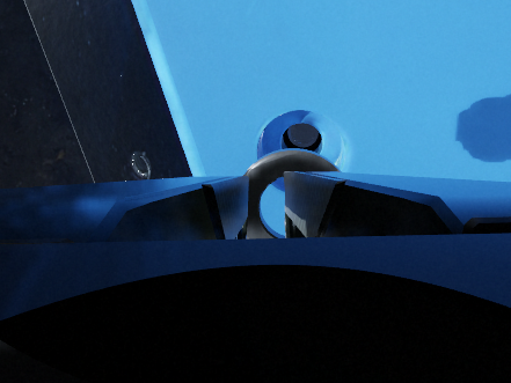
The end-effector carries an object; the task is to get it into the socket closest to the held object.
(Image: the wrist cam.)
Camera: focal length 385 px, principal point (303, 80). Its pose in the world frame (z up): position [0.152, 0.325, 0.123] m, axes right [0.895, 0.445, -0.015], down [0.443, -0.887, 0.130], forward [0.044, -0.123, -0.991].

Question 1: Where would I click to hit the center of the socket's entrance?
(301, 153)

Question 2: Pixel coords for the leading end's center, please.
(294, 204)

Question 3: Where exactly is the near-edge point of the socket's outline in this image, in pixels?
(304, 110)

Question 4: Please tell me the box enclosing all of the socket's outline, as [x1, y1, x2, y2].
[257, 110, 344, 195]

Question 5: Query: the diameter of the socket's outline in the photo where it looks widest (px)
88 px

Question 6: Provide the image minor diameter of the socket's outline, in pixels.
84 px

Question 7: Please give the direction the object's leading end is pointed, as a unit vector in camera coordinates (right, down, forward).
[0.03, -0.13, 0.99]

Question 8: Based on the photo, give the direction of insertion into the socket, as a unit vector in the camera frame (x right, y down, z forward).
[0.02, -0.13, 0.99]

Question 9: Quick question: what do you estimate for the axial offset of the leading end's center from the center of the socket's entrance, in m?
0.0771 m

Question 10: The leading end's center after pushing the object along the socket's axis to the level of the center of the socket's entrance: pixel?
(300, 128)

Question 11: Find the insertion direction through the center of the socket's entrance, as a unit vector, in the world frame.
[0.00, 0.00, -1.00]

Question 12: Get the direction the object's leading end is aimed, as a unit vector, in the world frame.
[0.02, 0.01, -1.00]

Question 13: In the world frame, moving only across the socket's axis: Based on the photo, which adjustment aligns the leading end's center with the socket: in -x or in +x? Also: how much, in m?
+x, 0.0053 m

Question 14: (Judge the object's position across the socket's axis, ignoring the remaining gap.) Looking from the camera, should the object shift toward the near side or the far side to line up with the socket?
Far side

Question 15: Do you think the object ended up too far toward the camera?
Yes

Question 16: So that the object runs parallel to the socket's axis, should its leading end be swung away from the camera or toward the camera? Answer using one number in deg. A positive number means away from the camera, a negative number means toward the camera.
0

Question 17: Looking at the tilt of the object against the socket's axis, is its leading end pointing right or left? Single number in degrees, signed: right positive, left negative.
1

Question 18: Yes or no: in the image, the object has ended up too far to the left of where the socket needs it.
Yes
